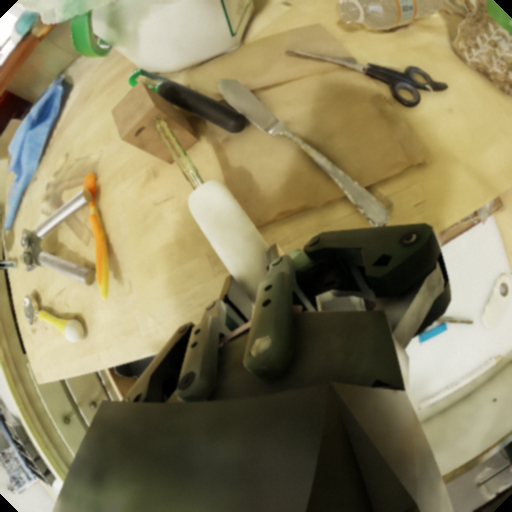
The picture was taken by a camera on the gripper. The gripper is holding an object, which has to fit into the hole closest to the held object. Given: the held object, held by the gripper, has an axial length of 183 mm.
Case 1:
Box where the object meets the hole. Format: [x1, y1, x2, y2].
[100, 80, 200, 180]
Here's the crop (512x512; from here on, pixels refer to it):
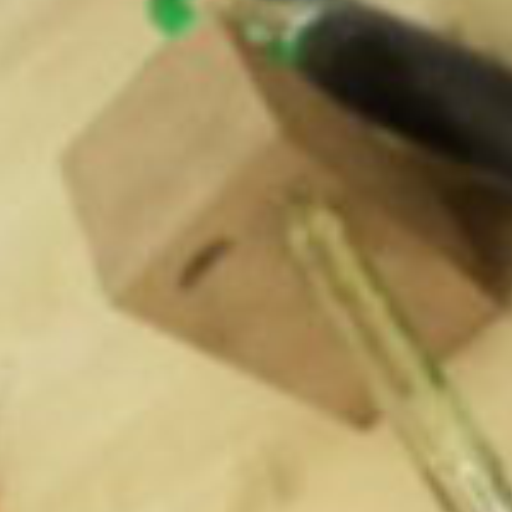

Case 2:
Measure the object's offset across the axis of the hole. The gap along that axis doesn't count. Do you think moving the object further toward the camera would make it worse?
Yes

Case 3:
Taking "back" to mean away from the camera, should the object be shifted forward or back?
back

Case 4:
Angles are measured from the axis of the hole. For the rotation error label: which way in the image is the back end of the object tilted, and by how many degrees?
Right, 4°

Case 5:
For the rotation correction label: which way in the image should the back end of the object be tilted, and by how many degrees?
Left, 4°

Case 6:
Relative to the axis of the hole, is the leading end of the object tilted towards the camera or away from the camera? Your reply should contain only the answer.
towards

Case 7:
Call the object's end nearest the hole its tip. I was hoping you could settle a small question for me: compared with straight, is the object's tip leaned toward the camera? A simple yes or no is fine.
Yes

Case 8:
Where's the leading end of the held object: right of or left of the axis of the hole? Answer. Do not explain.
right

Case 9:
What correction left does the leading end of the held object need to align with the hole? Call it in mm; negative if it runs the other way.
+15
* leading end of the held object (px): [279, 195]
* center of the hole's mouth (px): [201, 261]
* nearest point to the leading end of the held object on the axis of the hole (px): [207, 275]
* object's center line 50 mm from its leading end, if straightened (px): [400, 419]
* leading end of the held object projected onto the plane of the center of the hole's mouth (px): [272, 182]
